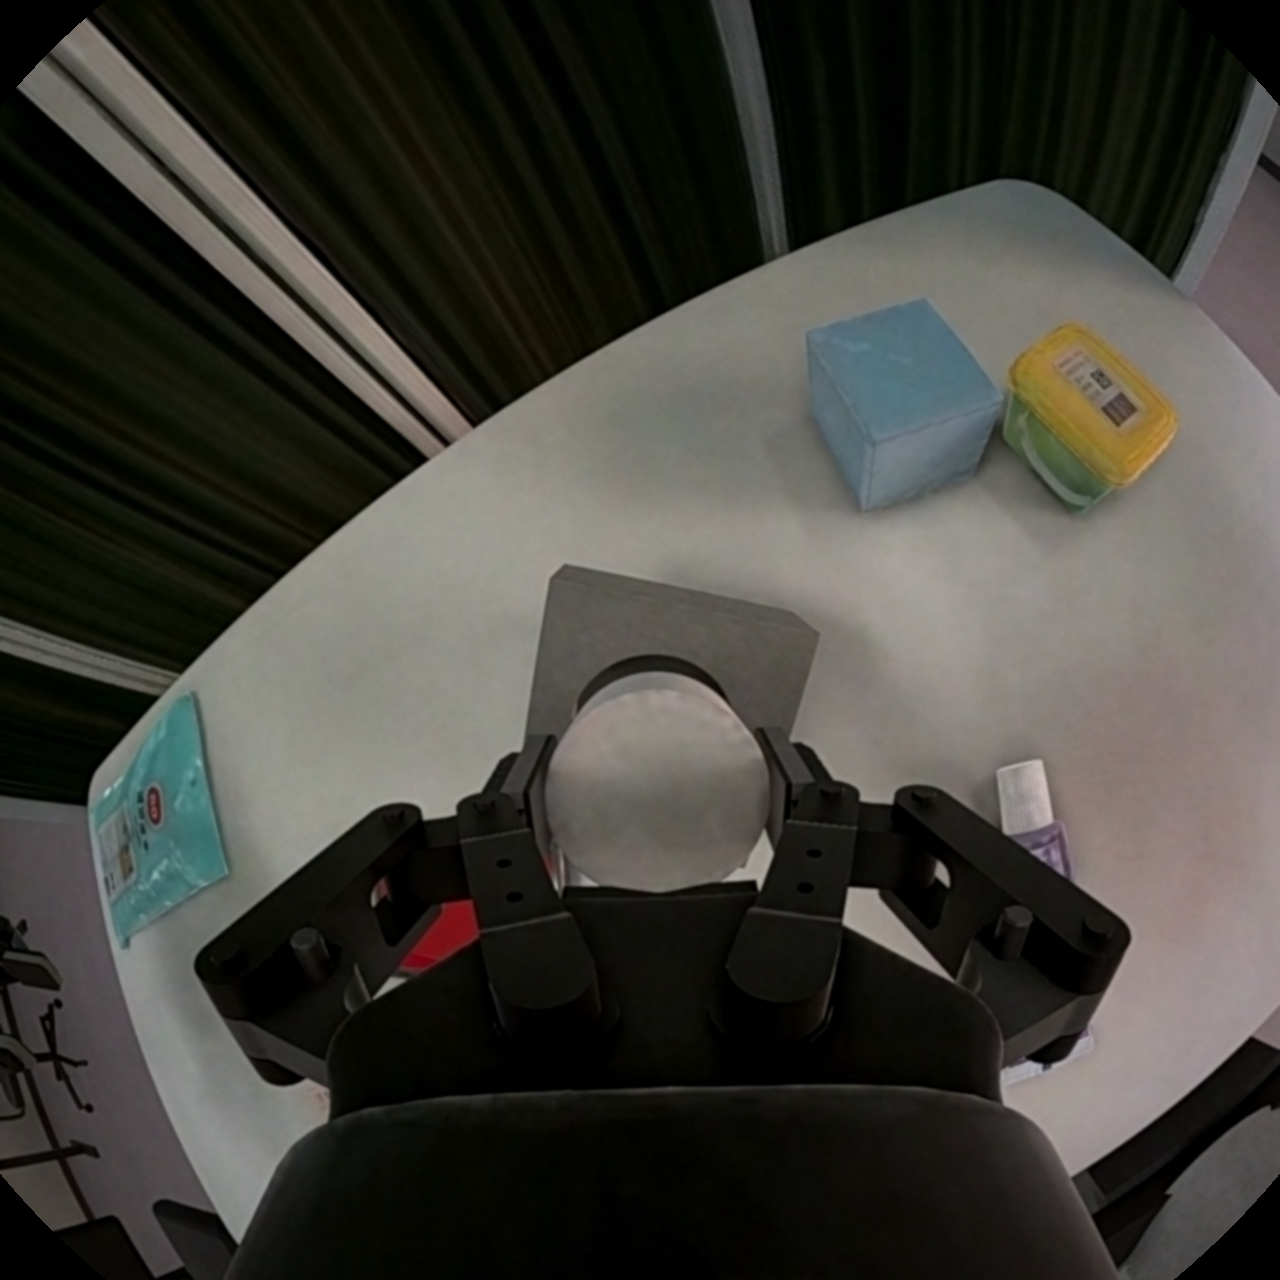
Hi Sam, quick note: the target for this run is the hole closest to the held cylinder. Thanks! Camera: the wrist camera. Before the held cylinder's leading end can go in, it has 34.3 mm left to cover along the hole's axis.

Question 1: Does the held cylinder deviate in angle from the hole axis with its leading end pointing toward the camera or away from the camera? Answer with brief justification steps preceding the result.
If it were straight, the held cylinder would be seen about 27° from end-on
It's seen about 15° from end-on
Its back end leans 27 - 15 = 12° toward the camera, so its leading end points away from the camera
Final answer: away
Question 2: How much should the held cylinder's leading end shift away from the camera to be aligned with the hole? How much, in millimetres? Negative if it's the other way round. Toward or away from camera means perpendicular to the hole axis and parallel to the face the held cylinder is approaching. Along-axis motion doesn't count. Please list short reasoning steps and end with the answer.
Leading end at x=655, y=761, hole at x=652, y=733
Gap along the axis ≈ 34.3 mm
Pushed straight in, it lands at x=653, y=717
Its miss has a component of 15.6 px toward the camera
Scale that way ≈ 2.59 px/mm
Offset = 15.6 / 2.59 = 6.0 mm
Final answer: +6.0
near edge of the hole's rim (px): x=648, y=654
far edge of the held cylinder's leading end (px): x=660, y=844
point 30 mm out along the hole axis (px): x=654, y=772
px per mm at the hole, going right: 2.8
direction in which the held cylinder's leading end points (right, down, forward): [0.01, -0.06, 1.00]
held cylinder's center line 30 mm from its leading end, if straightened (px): x=659, y=814
